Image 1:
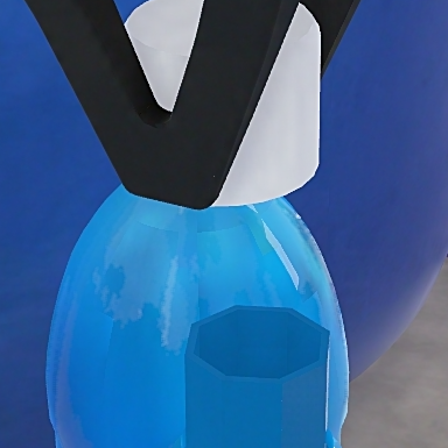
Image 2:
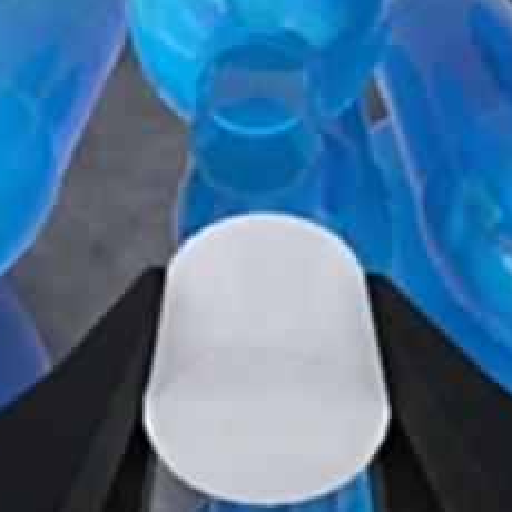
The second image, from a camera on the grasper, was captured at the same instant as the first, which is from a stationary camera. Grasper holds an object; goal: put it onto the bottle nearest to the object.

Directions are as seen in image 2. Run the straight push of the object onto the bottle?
Not yet. Shift the object 2.0 mm to the left and 5.6 mm nearer to the camera. Then slide it straight on.
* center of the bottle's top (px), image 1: (258, 342)
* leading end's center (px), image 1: (221, 160)
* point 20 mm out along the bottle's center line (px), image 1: (258, 239)
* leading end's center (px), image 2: (264, 295)
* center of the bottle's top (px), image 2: (255, 147)
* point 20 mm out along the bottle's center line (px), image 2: (253, 210)
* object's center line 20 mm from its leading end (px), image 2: (266, 404)
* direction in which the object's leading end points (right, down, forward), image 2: [0.01, -0.46, 0.89]
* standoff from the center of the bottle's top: 34.1 mm
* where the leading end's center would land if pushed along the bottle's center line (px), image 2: (265, 173)
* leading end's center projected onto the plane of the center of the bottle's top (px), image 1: (222, 341)
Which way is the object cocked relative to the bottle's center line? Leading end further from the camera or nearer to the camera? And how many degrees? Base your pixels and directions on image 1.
further, 1°
